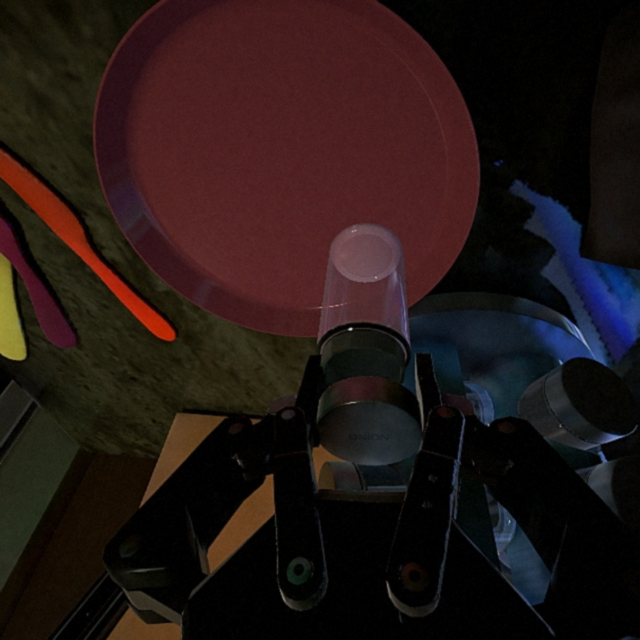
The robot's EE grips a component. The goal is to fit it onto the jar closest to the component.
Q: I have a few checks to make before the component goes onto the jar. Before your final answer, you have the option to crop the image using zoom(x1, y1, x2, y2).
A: zoom(280, 310, 450, 480)
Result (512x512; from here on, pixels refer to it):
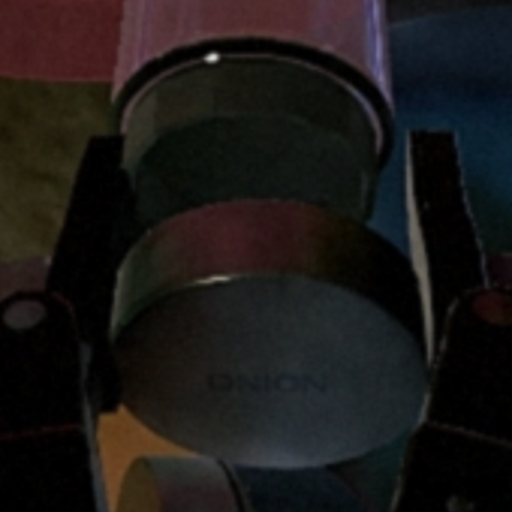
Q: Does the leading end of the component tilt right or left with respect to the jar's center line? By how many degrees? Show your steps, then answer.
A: Leading end at (267, 304)
10 mm back along its center line: (266, 363)
If it were straight, that would be at (266, 369)
The difference has a component of 0.7 px left
At about 7.44 px/mm, that's 0.7 / 7.44 = 0.1 mm
Its back end leans asin(0.1 / 10) = 1° that way, so its leading end points right
=> right, 1 degree
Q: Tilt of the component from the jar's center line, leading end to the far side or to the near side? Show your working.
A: If it were straight, the component would be seen about 59° from end-on
It's seen about 51° from end-on
Its back end leans 59 - 51 = 8° to the near side, so its leading end points to the far side
=> far side
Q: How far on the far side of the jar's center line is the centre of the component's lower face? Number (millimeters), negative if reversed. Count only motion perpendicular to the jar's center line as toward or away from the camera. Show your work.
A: Leading end at (267, 304), jar at (247, 192)
Gap along the axis ≈ 13.9 mm
Pushed straight on, it lands at (268, 223)
Its miss has a component of 30.8 px to the far side
Scale that way ≈ 4.01 px/mm
Offset = 30.8 / 4.01 = 7.7 mm
=> +7.7
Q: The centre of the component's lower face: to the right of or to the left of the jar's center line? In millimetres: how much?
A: right, 3.1 mm
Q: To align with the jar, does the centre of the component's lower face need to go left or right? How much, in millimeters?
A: left, 3.1 mm
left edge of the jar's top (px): (119, 187)
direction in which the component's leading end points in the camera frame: [0.11, -0.62, 0.77]
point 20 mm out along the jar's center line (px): (244, 313)
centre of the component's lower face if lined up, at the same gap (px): (245, 273)
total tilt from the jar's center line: 7 degrees
